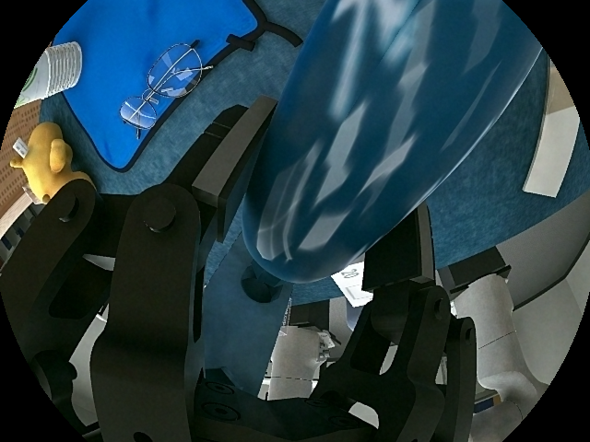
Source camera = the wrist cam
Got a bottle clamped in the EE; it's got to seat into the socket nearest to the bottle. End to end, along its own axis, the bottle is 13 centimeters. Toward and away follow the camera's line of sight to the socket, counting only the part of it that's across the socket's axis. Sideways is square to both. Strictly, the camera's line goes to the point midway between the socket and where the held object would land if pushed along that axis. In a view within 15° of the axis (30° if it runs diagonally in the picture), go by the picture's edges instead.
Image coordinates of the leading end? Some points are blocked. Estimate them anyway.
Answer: (273, 266)

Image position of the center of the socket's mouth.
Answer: (262, 282)

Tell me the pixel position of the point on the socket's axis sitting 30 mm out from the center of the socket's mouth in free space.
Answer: (285, 250)

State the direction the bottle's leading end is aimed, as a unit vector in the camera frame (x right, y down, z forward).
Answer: [-0.37, 0.58, 0.72]

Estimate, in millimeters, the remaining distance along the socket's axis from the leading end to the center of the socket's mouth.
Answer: 12.2 mm

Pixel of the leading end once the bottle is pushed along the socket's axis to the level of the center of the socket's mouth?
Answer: (264, 277)

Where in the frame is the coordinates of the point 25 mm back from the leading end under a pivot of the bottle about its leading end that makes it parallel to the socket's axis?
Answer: (295, 234)

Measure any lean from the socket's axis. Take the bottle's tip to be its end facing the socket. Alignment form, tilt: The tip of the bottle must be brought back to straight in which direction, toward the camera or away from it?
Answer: The tip must be brought back 7.7° toward the camera.

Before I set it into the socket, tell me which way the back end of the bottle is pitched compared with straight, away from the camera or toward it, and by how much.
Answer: Toward the camera by 7.7°

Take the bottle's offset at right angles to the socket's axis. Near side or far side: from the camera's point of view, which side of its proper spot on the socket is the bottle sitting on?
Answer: Far side

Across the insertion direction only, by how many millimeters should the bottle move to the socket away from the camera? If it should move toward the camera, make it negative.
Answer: -3.5 mm
